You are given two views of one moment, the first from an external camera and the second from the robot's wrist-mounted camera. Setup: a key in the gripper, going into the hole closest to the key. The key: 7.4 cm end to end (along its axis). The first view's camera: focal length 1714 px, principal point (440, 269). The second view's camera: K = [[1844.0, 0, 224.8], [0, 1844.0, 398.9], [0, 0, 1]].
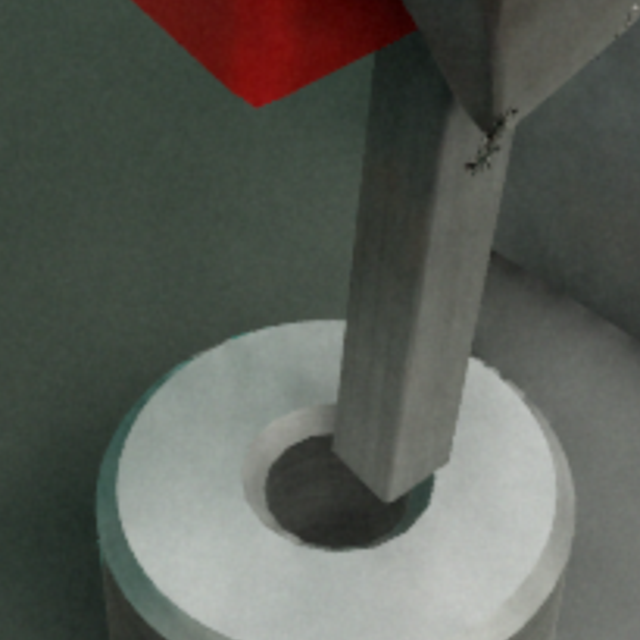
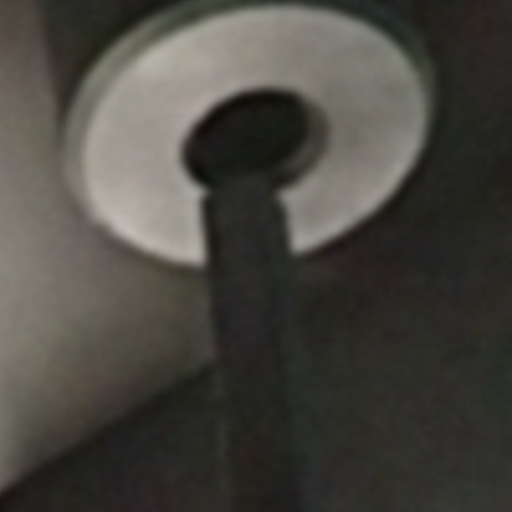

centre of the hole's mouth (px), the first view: (338, 474)
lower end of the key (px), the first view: (390, 456)
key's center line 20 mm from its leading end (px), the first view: (412, 311)
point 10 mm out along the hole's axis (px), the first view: (341, 399)
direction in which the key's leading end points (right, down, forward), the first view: [-0.11, 0.66, 0.74]
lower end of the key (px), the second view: (242, 199)
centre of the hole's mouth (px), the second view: (255, 144)
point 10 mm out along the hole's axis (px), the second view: (272, 205)
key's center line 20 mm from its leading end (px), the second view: (258, 333)
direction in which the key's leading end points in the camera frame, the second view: [-0.08, -0.80, 0.60]
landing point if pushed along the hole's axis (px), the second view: (235, 173)
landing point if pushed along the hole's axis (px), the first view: (388, 488)

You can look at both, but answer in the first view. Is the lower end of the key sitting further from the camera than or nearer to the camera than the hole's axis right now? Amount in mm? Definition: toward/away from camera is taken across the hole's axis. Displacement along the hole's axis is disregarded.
nearer, 1.3 mm

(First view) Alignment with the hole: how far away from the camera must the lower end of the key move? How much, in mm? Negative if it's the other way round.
1.3

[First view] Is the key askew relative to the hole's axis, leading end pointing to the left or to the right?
left

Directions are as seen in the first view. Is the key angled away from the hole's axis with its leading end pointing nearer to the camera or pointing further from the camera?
further
